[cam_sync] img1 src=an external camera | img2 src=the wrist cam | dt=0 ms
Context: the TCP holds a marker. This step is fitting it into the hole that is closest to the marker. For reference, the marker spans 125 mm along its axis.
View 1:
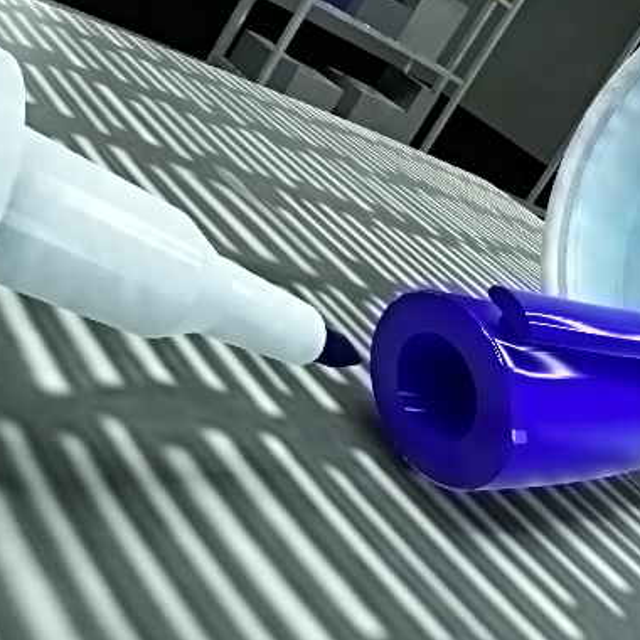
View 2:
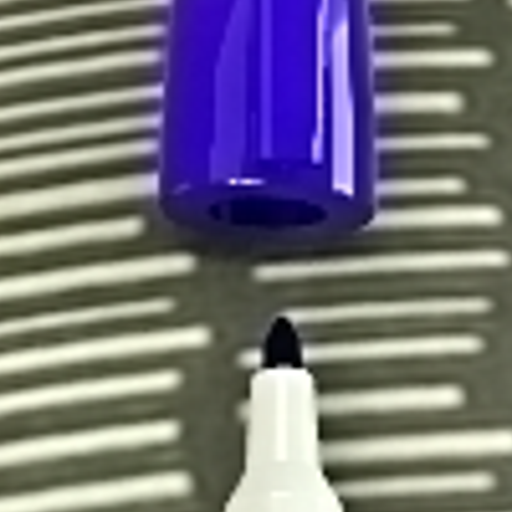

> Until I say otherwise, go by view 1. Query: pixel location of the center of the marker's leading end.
(359,359)
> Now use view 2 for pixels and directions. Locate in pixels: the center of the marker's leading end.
(281,315)
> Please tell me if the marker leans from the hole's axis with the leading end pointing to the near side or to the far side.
far side
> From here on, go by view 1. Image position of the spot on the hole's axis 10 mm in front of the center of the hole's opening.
(361,380)
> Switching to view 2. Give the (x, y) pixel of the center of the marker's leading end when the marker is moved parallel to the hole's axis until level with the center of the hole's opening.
(282,200)
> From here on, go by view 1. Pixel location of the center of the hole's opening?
(436,387)
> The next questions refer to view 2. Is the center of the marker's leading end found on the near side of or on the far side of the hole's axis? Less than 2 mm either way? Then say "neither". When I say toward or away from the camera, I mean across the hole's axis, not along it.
near side
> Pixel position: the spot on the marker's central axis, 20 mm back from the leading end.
(283,487)
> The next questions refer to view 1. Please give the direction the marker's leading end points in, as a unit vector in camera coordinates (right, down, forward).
[0.48, 0.29, 0.83]
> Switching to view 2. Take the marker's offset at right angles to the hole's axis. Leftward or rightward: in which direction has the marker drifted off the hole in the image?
Rightward
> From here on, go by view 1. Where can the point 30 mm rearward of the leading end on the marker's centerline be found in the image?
(64,229)
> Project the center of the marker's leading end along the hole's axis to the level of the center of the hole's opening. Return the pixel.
(461,370)
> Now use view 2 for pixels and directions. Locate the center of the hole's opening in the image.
(267,211)
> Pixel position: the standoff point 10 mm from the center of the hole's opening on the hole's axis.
(266,296)
